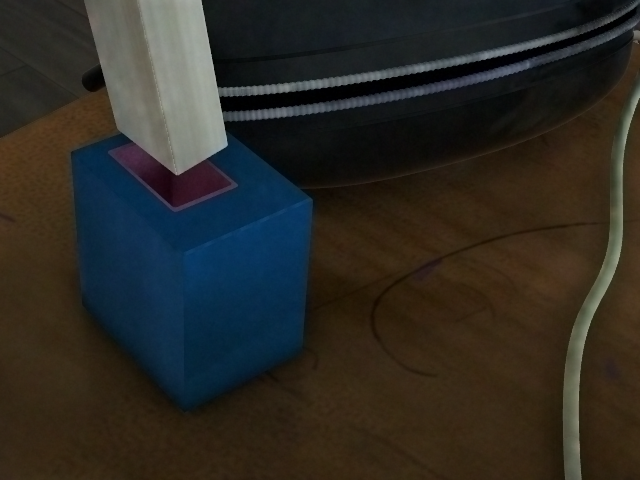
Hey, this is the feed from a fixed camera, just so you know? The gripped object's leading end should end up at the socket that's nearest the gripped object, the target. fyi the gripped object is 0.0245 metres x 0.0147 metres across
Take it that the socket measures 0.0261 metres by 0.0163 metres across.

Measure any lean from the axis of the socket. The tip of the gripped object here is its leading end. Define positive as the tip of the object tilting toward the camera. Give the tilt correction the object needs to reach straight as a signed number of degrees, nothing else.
4
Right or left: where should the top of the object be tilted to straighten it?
right
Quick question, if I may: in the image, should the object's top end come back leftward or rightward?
It should come back 9° rightward.
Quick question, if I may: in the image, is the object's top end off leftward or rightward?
It is off 9° leftward.
